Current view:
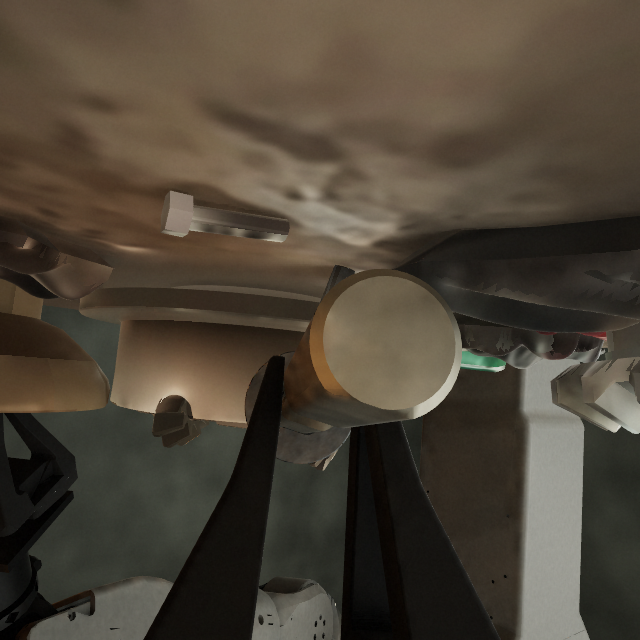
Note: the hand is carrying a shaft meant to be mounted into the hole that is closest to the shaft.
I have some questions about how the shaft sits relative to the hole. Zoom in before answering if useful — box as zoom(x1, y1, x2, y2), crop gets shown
zoom(210, 320, 370, 480)
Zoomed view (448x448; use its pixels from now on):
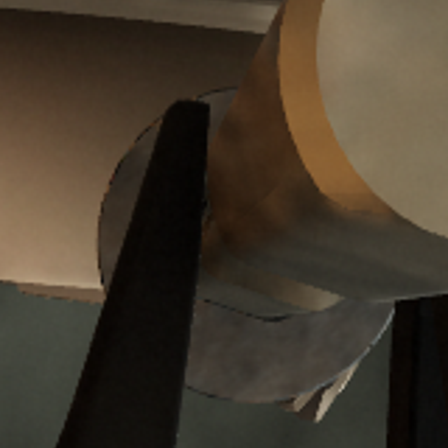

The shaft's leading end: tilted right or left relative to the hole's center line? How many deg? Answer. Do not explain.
left, 10°

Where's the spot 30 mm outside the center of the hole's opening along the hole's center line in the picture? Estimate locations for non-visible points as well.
(234,256)

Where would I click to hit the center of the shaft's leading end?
(243,244)

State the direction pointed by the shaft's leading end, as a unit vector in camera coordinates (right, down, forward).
[-0.13, 0.23, 0.96]

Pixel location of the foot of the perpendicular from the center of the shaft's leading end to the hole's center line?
(247,246)

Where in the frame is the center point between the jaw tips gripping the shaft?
(315,124)

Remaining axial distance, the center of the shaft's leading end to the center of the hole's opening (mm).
Hard to tell from nearly end-on: roughly 0 to 18 mm. A side view would settle it.

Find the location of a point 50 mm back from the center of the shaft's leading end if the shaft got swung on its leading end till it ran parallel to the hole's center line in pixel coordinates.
(203,273)

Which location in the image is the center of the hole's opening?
(252,242)

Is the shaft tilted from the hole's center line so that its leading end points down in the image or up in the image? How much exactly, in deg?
down, 7°

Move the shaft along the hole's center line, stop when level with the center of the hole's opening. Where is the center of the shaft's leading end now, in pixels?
(249,240)
